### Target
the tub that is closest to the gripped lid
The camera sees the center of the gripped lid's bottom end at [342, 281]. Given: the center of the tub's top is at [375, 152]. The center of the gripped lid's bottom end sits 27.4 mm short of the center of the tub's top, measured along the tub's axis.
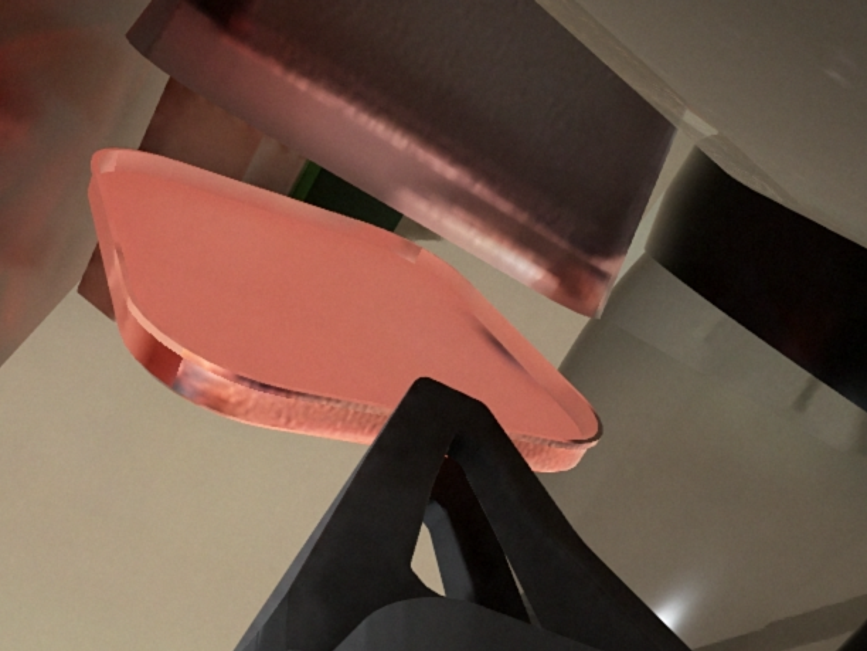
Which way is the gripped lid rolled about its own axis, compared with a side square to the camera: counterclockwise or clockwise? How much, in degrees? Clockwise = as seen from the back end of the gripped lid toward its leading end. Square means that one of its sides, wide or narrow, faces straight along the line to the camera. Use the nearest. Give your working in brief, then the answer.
Across its leading end, its midline runs from [106, 215] to [517, 330]
Square to the camera, that would run from [124, 180] to [549, 376]
So it's rolled about 28° clockwise
=> 28° clockwise
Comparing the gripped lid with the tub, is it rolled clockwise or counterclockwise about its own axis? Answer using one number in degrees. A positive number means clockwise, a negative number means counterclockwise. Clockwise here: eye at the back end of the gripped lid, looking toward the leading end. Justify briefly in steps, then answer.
Across its leading end, its midline runs from [106, 215] to [517, 330]
Matched to the tub, that would run from [114, 186] to [544, 365]
So it's rolled about 21° clockwise
=> 21
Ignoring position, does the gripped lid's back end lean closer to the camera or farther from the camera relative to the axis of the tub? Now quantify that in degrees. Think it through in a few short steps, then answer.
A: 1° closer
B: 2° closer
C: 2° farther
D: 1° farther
Leading end at [342, 281]
10 mm back along its center line: [325, 319]
If it were straight, that would be at [321, 317]
The difference has a component of 0.5 px farther from the camera
At about 1.37 px/mm, that's 0.5 / 1.37 = 0.4 mm
Its back end leans asin(0.4 / 10) = 2° that way, so its leading end points closer to the camera
=> C
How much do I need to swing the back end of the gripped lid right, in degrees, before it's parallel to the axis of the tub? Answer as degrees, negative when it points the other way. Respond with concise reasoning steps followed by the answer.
Leading end at [342, 281]
10 mm back along its center line: [325, 319]
If it were straight, that would be at [321, 317]
The difference has a component of 4.5 px right
At about 4.35 px/mm, that's 4.5 / 4.35 = 1.0 mm
Its back end leans asin(1.0 / 10) = 6° that way, so its leading end points left
=> -6
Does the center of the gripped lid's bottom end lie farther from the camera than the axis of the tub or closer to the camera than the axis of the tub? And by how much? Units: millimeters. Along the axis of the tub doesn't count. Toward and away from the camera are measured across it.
Unclear from this view: probably between 9.0 mm closer and 2.0 mm farther. I'd look again from closer, or from another side.
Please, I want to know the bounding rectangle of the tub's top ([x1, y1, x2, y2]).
[93, 20, 629, 346]
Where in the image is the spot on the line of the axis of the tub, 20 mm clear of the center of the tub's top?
[330, 232]
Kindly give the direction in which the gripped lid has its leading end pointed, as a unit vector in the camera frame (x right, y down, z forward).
[0.41, -0.81, -0.42]
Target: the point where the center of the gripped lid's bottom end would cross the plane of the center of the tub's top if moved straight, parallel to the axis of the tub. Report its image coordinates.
[405, 173]
